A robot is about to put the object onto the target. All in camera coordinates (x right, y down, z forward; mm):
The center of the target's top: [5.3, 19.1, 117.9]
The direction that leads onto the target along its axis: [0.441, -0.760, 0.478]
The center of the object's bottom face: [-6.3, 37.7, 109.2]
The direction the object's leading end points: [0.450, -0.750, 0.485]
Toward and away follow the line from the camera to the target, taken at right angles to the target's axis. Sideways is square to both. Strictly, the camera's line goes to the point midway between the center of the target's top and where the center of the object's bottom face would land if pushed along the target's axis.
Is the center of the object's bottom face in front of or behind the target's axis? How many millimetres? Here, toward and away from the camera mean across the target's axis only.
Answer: behind, 2.8 mm

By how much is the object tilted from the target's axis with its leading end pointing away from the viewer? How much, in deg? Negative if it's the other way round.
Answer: 1

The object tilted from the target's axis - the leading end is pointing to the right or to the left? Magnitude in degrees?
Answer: right, 1°

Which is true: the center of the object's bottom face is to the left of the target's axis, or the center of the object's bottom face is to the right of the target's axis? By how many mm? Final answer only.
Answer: left, 1.0 mm
